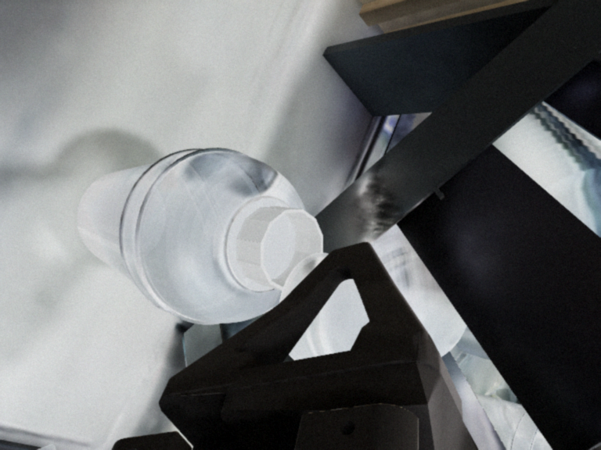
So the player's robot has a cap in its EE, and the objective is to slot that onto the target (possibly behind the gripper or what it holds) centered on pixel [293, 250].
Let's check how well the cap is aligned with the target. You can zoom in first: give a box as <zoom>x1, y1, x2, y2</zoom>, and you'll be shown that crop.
<zoom>70, 140, 380, 450</zoom>
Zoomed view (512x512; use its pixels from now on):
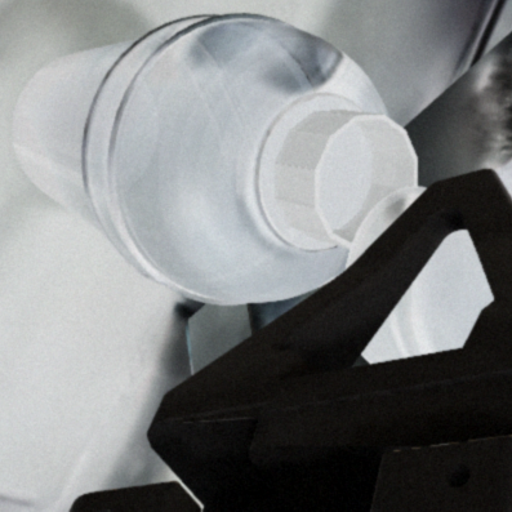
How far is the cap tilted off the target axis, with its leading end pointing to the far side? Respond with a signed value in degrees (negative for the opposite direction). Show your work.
Leading end at (411, 278)
20 mm back along its center line: (481, 292)
If it were straight, that would be at (476, 299)
The difference has a component of 3.2 px to the far side
At about 3.05 px/mm, that's 3.2 / 3.05 = 1.0 mm
Its back end leans asin(1.0 / 20) = 3° that way, so its leading end points to the near side
Answer: -3
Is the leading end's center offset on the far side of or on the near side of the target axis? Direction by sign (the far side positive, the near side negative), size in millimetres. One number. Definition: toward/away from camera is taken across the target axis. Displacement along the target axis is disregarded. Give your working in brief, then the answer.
Leading end at (411, 278), target at (369, 182)
Gap along the axis ≈ 30.1 mm
Pushed straight on, it lands at (330, 253)
Its miss has a component of 20.0 px to the near side
Scale that way ≈ 2.92 px/mm
Offset = 20.0 / 2.92 = 6.8 mm
Answer: -6.8
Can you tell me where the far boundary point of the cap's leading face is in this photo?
(468, 290)
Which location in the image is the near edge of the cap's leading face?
(345, 265)
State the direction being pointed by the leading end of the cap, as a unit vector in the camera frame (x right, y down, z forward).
[-0.71, -0.03, 0.70]
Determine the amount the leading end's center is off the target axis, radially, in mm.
21.4 mm
